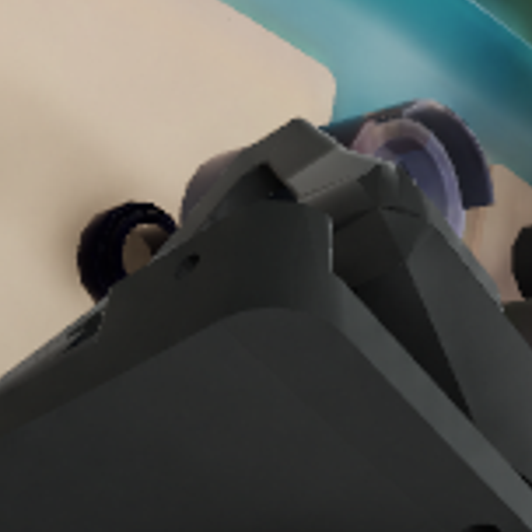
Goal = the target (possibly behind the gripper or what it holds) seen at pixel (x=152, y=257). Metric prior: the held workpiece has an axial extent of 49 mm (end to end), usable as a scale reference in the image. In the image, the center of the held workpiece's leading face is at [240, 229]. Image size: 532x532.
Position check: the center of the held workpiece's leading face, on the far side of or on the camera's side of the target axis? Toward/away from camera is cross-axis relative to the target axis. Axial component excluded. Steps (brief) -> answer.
Leading end at [240, 229], target at [152, 257]
Gap along the axis ≈ 26.7 mm
Pushed straight on, it lands at [161, 244]
Its miss has a component of 11.4 px away from the camera
Scale that way ≈ 3.84 px/mm
Offset = 11.4 / 3.84 = 3.0 mm
Final answer: far side
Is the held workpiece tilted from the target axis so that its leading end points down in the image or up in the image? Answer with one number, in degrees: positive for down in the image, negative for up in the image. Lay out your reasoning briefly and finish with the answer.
Leading end at [240, 229]
30 mm back along its center line: [352, 208]
If it were straight, that would be at [351, 206]
The difference has a component of 2.1 px down in the image
At about 5.82 px/mm, that's 2.1 / 5.82 = 0.4 mm
Its tail end leans asin(0.4 / 30) = 1° that way, so its leading end points up in the image
Final answer: -1
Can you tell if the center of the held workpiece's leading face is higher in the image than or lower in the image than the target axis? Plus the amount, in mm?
2.3 mm higher
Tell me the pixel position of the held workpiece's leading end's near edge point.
[178, 240]
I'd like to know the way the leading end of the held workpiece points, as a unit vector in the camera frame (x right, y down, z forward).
[-0.64, 0.23, 0.74]
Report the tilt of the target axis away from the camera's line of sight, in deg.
35
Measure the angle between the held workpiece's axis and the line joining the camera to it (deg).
41
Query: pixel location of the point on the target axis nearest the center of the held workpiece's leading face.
[230, 243]
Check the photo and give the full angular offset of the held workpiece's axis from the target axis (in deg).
1
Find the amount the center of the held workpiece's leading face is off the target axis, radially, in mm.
3.8
